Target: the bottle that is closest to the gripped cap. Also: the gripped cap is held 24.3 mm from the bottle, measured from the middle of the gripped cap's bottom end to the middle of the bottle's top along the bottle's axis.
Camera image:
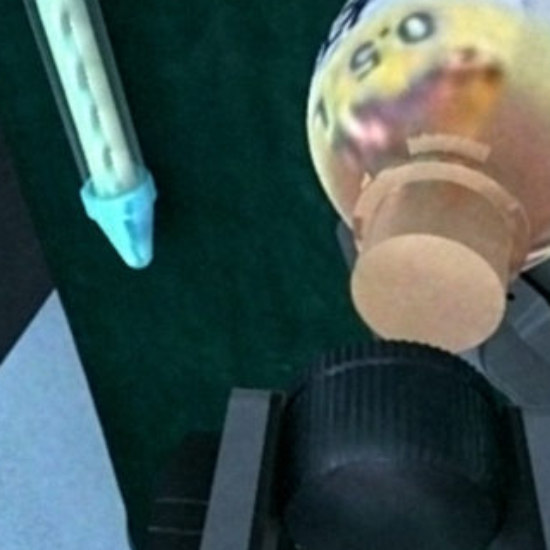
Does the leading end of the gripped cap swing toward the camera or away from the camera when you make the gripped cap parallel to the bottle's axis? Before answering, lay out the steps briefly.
Leading end at (389, 412)
10 mm back along its center line: (389, 474)
If it were straight, that would be at (376, 470)
The difference has a component of 1.6 px away from the camera
At about 4.91 px/mm, that's 1.6 / 4.91 = 0.3 mm
Its rear end leans asin(0.3 / 10) = 2° that way, so its leading end points toward the camera
Answer: Away

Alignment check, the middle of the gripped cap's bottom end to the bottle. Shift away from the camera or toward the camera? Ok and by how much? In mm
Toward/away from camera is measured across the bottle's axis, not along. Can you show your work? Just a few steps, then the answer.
Leading end at (389, 412), bottle at (426, 296)
Gap along the axis ≈ 24.3 mm
Pushed straight on, it lands at (414, 298)
Its miss has a component of 4.1 px away from the camera
Scale that way ≈ 4.69 px/mm
Offset = 4.1 / 4.69 = 0.9 mm
Answer: Toward, 0.9 mm
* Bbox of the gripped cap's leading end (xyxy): [282, 338, 497, 477]
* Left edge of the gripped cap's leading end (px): (282, 402)
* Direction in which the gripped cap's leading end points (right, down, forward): [0.04, -0.60, 0.80]
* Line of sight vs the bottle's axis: 42 degrees
